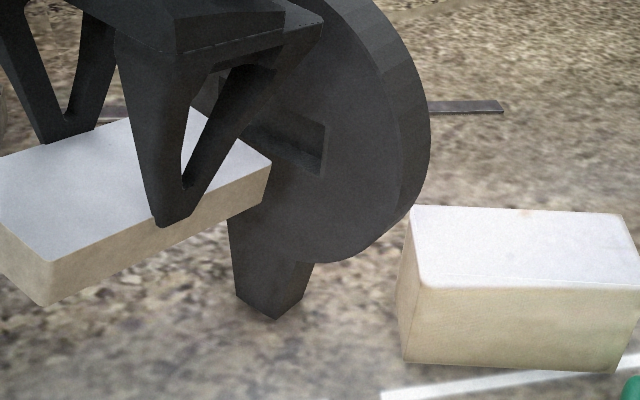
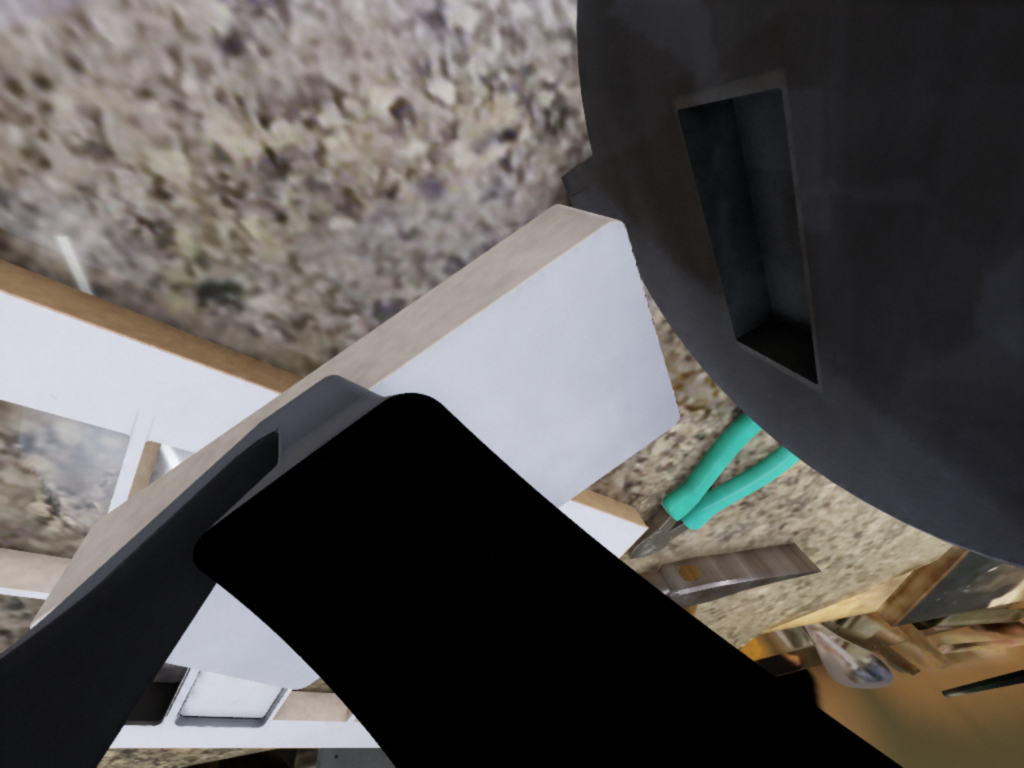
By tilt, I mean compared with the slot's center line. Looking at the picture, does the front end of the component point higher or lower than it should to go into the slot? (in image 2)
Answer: higher

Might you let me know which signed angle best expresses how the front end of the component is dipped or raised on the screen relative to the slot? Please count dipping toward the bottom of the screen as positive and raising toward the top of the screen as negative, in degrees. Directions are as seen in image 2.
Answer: -3°

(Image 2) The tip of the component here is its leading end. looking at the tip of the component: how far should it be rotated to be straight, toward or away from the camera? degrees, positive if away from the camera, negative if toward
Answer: -7°

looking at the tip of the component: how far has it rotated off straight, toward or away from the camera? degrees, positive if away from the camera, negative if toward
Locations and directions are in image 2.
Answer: +7°

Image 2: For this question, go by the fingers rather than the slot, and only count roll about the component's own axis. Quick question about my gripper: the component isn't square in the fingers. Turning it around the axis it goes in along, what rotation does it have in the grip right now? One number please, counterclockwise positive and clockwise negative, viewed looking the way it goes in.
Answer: -5°

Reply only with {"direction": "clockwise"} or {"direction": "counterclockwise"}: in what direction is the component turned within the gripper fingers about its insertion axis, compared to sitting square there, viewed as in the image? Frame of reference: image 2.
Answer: {"direction": "clockwise"}

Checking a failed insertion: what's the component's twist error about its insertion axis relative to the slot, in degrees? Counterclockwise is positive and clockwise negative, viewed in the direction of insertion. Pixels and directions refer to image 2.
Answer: -7°

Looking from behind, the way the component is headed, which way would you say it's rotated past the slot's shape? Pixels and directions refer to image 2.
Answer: Clockwise.

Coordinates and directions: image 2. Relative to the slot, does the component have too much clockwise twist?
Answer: Yes.

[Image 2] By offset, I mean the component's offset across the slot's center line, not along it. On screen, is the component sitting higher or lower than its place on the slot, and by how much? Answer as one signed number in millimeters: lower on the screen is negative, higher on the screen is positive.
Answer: +2 mm
